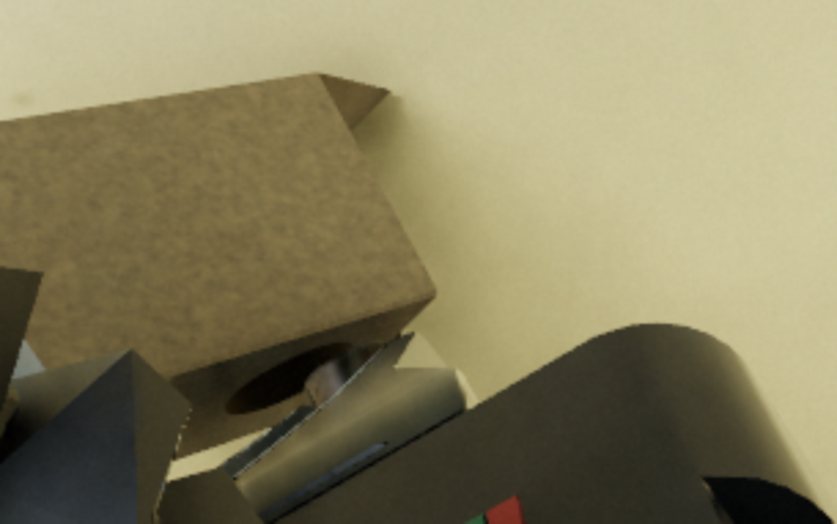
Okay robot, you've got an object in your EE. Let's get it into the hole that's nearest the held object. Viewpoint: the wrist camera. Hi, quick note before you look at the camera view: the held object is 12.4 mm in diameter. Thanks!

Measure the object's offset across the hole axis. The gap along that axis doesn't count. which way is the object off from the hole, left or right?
right

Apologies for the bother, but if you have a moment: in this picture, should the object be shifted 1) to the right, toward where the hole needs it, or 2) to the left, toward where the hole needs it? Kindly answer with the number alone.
2

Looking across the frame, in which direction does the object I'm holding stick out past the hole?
To the right.

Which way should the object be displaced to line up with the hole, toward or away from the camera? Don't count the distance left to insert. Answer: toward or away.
toward
